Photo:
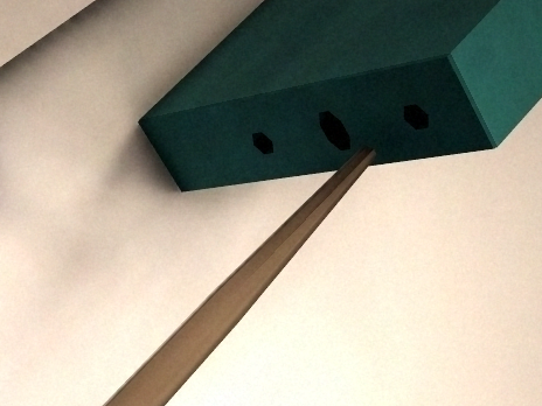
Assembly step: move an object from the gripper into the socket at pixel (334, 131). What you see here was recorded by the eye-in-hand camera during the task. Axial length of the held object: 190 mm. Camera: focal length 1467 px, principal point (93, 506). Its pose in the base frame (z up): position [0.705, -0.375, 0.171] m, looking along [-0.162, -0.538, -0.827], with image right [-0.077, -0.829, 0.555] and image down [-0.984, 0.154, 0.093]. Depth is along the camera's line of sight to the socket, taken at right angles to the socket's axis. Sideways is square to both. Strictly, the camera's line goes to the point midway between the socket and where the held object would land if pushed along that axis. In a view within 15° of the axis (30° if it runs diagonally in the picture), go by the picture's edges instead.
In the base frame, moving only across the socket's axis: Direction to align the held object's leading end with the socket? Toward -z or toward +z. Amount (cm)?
-z, 0.82 cm
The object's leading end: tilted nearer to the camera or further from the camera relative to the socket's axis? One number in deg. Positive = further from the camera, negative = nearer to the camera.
1
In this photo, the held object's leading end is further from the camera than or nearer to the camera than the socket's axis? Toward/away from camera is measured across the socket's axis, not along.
nearer
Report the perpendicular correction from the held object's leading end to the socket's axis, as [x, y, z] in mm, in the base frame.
[2.0, 1.4, -8.2]
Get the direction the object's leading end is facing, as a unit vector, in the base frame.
[0.57, -0.82, -0.02]
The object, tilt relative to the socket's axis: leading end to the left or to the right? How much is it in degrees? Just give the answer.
0°
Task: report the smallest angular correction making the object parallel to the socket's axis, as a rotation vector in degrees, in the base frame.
[-1, -1, 0]
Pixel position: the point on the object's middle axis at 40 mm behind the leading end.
(202, 331)
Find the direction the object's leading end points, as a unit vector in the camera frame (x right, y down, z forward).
[0.62, -0.69, 0.37]
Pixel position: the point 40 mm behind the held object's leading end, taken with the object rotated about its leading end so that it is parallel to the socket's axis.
(199, 332)
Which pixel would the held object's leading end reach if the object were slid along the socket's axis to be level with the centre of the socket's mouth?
(381, 138)
